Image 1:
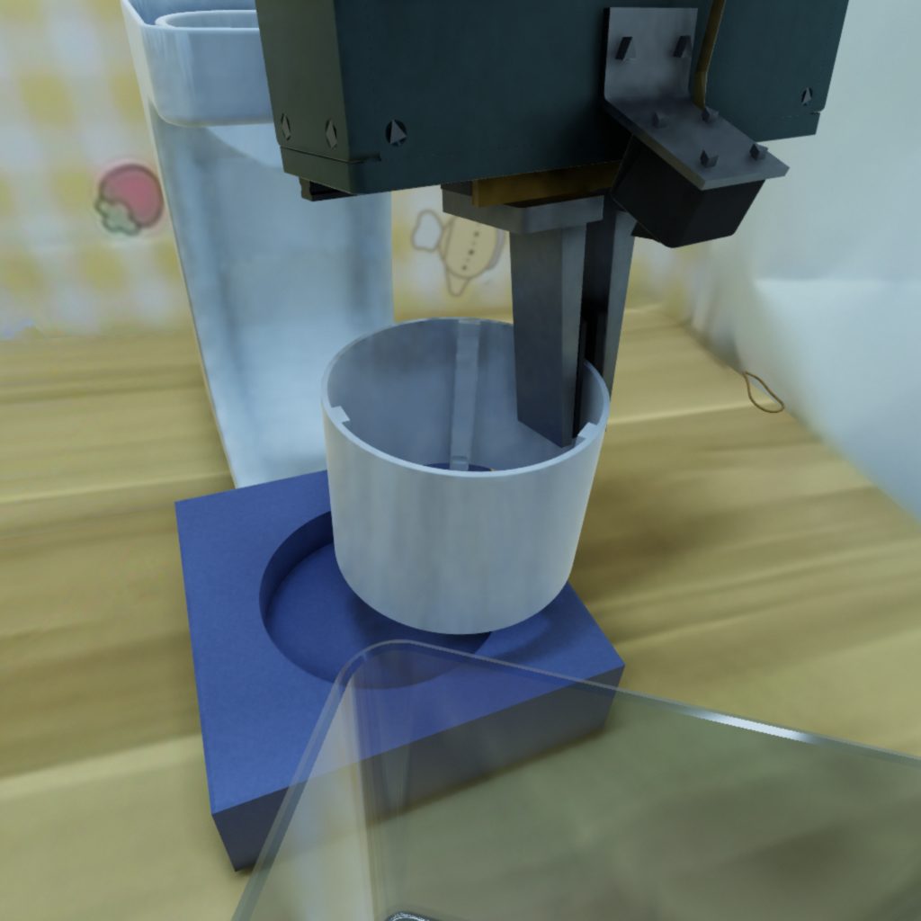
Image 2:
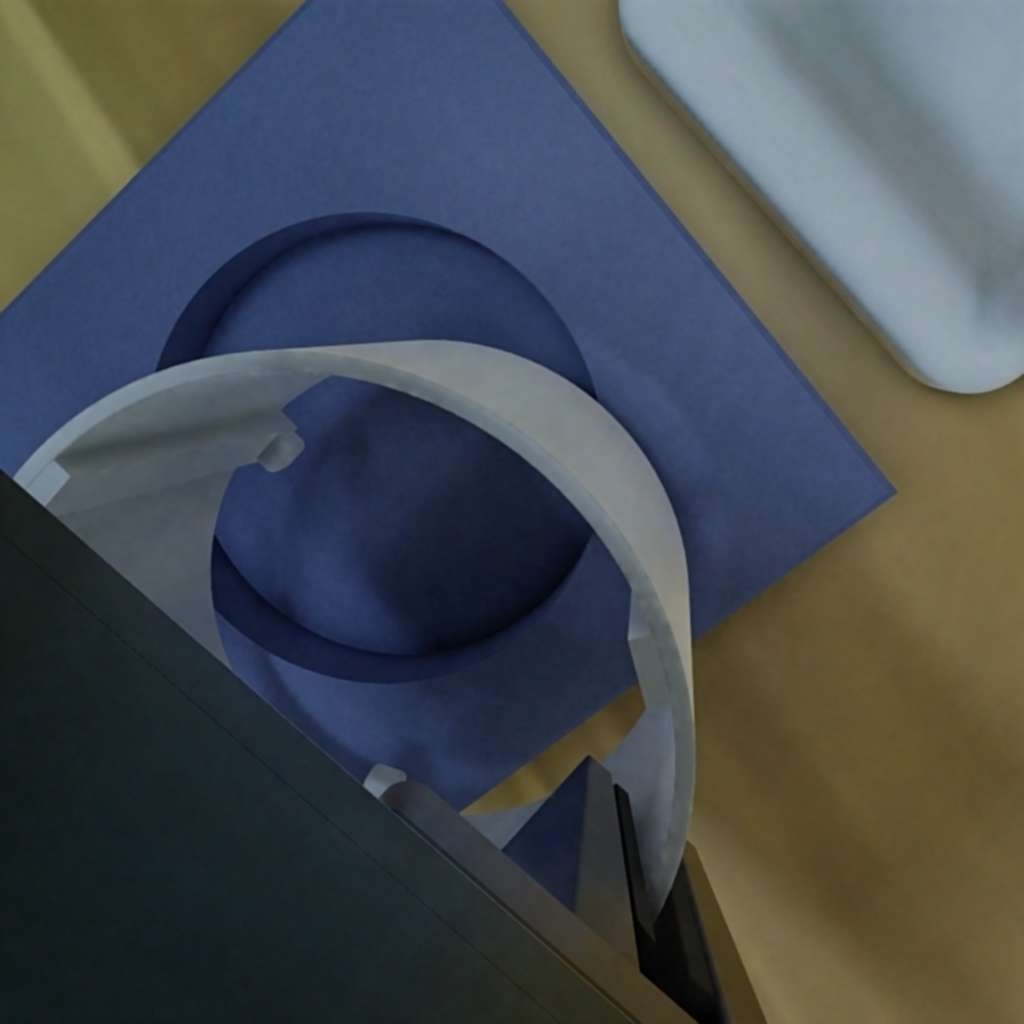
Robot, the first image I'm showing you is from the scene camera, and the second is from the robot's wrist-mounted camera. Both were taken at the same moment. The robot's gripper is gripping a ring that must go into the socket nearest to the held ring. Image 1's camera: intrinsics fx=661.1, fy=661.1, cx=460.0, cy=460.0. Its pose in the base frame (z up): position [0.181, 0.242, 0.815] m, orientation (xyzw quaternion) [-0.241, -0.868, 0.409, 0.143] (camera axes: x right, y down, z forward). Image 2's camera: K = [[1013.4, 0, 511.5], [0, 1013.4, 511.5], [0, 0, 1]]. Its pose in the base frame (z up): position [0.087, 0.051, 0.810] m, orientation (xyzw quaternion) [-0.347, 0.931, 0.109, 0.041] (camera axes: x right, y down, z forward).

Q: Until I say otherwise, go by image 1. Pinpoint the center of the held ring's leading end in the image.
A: (455, 534)

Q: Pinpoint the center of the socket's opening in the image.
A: (384, 581)

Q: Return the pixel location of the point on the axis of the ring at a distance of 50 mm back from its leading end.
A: (463, 417)

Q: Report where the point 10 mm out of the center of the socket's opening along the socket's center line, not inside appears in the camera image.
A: (383, 561)

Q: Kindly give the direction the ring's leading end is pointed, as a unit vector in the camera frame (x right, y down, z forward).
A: [-0.06, 0.77, 0.63]

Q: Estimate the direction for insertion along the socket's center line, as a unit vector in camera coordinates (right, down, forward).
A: [-0.05, 0.78, 0.62]

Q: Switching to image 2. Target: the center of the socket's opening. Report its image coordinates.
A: (367, 457)

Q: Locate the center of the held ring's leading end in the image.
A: (434, 593)

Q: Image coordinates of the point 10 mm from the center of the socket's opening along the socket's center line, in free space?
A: (350, 464)

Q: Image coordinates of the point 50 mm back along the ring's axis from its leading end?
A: (335, 704)

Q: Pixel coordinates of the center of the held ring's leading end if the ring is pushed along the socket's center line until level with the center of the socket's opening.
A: (454, 572)

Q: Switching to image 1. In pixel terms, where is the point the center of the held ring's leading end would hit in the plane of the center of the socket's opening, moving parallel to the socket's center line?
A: (453, 565)

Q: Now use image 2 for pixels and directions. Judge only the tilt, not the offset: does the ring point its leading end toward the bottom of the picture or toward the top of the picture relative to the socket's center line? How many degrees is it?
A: 0°

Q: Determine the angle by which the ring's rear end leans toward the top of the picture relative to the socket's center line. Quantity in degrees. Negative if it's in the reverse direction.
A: 0

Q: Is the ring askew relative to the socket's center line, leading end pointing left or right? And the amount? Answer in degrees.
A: 0°

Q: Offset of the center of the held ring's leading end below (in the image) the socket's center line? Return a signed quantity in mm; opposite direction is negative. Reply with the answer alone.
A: 20

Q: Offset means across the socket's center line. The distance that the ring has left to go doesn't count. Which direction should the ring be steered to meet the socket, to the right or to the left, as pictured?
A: It should be steered to the left.
